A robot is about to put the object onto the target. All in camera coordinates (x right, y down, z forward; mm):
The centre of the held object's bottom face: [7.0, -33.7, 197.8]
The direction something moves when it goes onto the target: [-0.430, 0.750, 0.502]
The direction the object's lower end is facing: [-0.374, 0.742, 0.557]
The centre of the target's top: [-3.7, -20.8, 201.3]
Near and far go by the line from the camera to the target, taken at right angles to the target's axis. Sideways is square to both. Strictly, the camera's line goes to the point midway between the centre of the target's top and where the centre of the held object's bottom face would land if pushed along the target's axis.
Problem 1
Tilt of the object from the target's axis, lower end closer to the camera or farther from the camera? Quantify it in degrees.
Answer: farther, 4°
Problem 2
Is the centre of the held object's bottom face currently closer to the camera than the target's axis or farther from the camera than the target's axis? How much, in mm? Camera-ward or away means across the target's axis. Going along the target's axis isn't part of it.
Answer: farther, 5.0 mm
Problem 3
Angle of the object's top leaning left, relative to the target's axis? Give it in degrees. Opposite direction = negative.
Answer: 3
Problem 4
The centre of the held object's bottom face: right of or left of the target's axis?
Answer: right
